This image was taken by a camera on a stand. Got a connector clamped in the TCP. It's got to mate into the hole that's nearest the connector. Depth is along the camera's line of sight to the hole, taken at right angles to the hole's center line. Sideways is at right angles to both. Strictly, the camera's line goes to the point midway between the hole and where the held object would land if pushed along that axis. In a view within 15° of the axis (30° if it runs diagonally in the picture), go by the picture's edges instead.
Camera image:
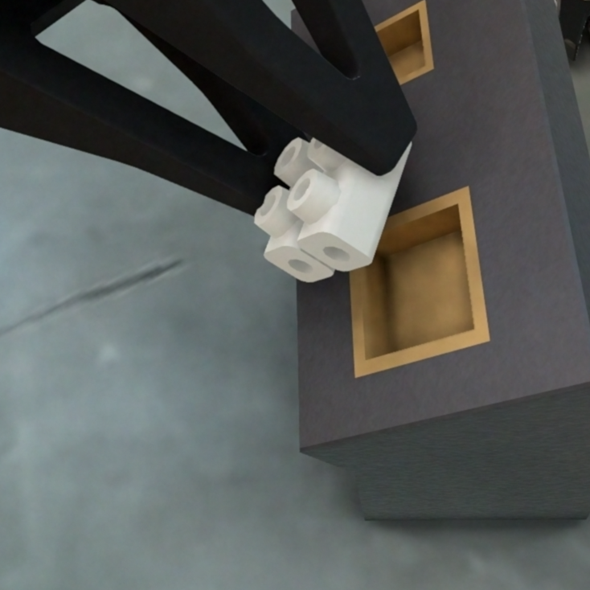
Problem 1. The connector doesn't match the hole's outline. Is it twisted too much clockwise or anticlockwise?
clockwise
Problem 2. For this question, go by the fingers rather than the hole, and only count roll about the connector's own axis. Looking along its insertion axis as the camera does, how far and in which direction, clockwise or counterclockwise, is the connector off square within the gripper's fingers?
It's 15° clockwise off square in the fingers.
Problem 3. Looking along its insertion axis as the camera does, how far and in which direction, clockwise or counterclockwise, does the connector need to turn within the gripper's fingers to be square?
It needs to turn 15° counterclockwise in the fingers.
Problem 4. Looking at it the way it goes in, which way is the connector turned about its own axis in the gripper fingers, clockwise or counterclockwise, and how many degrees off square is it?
15° clockwise
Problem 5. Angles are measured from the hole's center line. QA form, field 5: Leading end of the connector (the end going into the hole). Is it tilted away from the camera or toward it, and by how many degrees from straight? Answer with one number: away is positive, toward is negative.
-21°
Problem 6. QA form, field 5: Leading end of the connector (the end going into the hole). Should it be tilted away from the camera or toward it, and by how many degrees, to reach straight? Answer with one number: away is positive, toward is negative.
21°
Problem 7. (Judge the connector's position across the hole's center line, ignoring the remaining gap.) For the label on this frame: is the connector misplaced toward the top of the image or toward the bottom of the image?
Top
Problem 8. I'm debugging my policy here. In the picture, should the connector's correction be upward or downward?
Downward
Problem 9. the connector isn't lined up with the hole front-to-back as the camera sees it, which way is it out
back, away from the camera
